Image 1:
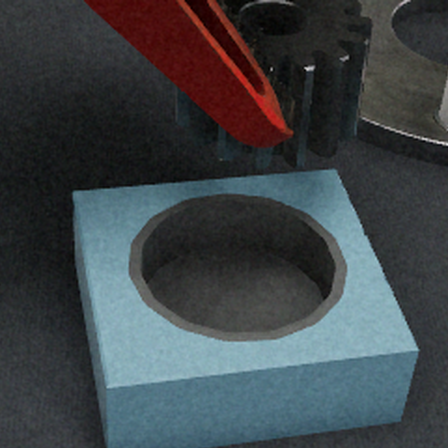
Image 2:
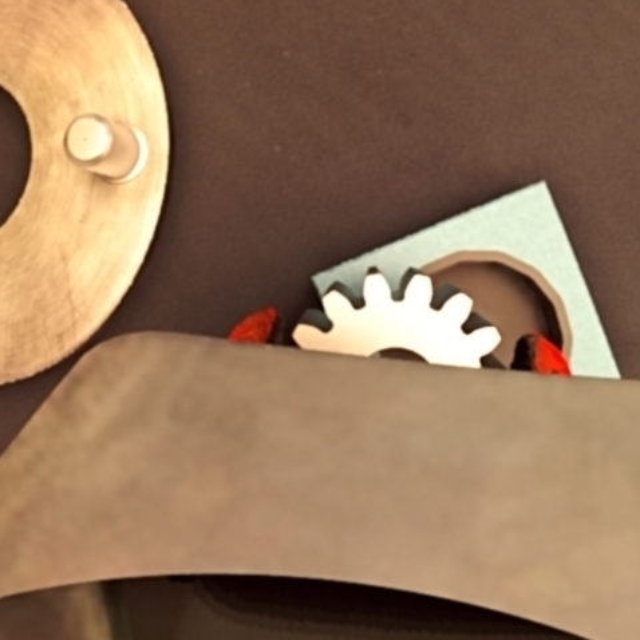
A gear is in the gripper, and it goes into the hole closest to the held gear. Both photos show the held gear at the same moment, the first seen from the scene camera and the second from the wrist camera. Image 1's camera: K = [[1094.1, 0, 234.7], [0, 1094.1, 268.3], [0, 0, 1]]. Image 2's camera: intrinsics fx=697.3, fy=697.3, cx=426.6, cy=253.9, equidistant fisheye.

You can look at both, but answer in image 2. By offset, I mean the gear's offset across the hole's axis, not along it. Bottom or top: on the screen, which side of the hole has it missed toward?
top
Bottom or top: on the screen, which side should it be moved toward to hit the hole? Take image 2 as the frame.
bottom
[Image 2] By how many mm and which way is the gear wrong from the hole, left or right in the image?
23.3 mm left
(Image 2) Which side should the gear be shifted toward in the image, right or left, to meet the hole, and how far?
Right, 23.3 mm
